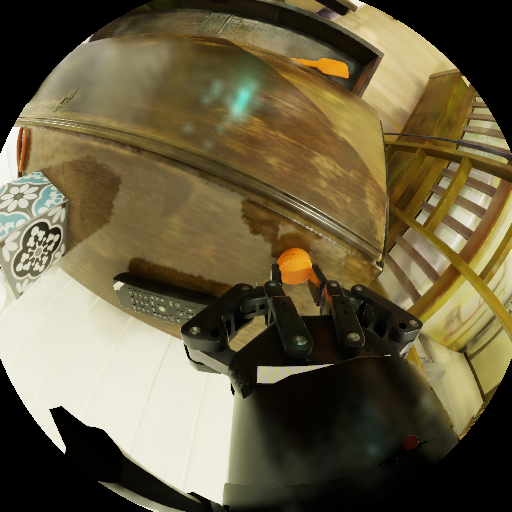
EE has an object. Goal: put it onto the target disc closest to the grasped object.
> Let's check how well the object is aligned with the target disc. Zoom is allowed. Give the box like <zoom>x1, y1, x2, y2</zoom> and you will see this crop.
<zoom>240, 220, 340, 320</zoom>
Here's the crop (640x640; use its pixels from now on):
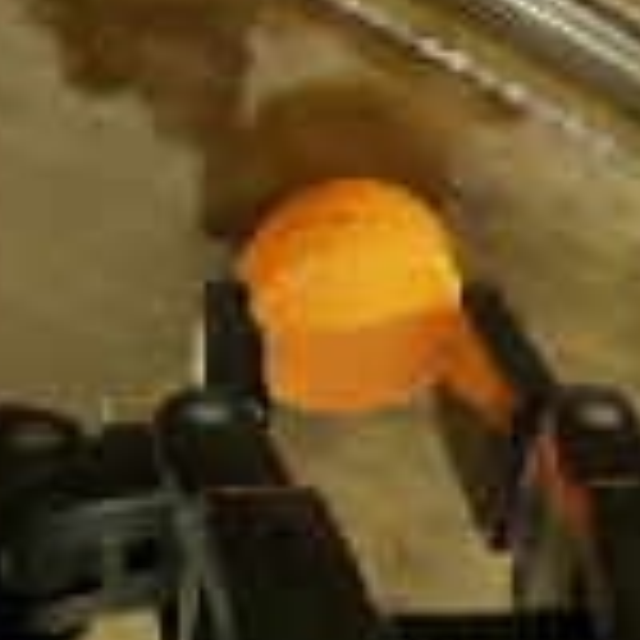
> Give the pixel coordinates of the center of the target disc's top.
(346, 311)
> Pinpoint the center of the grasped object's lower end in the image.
(348, 303)
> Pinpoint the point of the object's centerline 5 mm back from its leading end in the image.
(351, 328)
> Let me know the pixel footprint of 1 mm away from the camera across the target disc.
5.6
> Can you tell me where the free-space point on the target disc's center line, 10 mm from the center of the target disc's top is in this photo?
(352, 352)
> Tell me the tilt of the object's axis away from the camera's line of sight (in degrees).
44 deg
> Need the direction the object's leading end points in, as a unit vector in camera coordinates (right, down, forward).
[0.05, -0.64, 0.77]
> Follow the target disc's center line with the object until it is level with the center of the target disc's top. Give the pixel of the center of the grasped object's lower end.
(345, 289)
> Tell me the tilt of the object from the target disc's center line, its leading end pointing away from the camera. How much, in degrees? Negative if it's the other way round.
-8
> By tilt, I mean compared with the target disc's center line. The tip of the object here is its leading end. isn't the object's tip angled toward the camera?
yes
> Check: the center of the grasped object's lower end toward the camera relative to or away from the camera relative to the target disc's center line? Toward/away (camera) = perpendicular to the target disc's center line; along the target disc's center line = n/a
Toward
